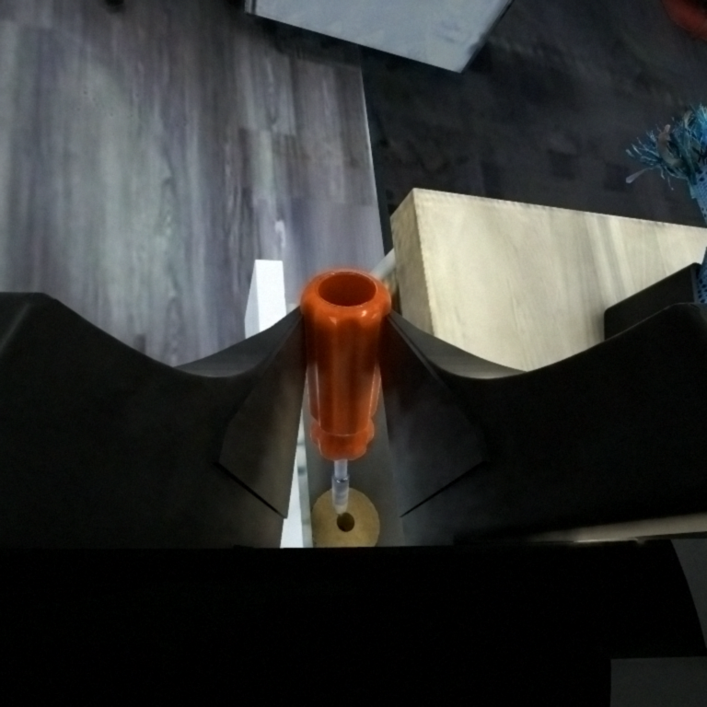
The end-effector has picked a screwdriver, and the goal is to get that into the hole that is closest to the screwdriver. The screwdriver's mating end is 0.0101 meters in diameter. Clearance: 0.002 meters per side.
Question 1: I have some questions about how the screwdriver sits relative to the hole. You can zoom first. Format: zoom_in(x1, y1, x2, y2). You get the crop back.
zoom_in(290, 470, 390, 570)
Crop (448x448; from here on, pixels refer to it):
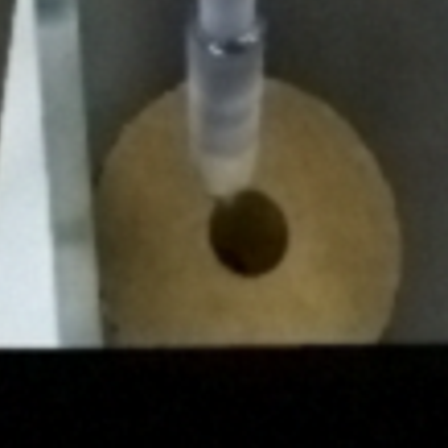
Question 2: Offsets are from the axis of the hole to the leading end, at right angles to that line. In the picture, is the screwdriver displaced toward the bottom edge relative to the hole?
Yes
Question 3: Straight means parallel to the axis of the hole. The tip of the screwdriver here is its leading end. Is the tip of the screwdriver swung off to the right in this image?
Yes.
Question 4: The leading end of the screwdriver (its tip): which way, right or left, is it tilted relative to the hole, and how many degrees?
Right, 12.1°
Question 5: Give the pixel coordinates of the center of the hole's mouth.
(248, 232)
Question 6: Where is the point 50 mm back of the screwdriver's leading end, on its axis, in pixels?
(225, 54)
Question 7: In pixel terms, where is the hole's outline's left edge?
(208, 228)
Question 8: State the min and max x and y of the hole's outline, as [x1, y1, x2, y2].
[208, 189, 288, 276]
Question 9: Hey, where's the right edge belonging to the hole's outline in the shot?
(288, 236)
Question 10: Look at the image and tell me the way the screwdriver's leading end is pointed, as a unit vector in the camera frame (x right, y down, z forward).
[-0.04, 0.70, 0.72]
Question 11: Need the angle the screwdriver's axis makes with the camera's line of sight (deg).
19.9 degrees
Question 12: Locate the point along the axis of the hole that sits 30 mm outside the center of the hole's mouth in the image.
(292, 164)
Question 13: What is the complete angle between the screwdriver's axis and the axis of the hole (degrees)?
12.1 degrees
